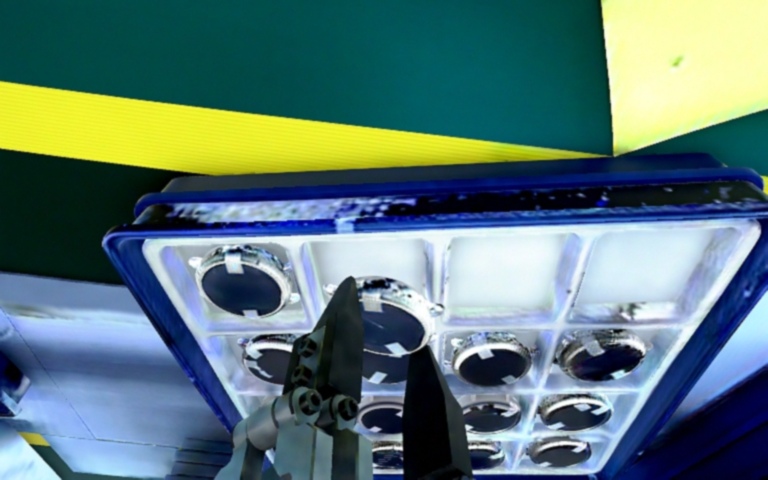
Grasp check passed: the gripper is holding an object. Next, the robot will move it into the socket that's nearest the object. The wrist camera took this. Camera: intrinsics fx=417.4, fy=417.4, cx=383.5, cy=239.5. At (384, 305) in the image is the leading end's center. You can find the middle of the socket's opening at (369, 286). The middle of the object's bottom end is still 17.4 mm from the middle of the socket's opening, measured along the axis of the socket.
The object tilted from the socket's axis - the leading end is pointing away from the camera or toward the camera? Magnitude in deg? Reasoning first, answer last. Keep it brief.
If it were straight, the object would be seen about 50° from end-on
It's seen about 55° from end-on
Its back end leans 55 - 50 = 5° away from the camera, so its leading end points toward the camera
=> toward, 5°

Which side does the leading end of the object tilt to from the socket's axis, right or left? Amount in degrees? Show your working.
Leading end at (384, 305)
10 mm back along its center line: (379, 324)
If it were straight, that would be at (383, 324)
The difference has a component of 3.4 px left
At about 2.41 px/mm, that's 3.4 / 2.41 = 1.4 mm
Its back end leans asin(1.4 / 10) = 8° that way, so its leading end points right
=> right, 8°

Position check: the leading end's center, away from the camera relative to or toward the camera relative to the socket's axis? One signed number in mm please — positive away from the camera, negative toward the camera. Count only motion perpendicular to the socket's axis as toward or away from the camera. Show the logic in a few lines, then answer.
Leading end at (384, 305), socket at (369, 286)
Gap along the axis ≈ 17.4 mm
Pushed straight in, it lands at (385, 276)
Its miss has a component of 11.2 px toward the camera
Scale that way ≈ 1.47 px/mm
Offset = 11.2 / 1.47 = 7.6 mm
=> -7.6

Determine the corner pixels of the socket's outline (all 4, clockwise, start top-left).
(296, 241), (431, 237), (430, 324), (319, 325)

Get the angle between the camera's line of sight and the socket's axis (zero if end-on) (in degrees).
48°

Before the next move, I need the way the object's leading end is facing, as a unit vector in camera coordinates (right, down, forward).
[0.19, -0.69, 0.69]
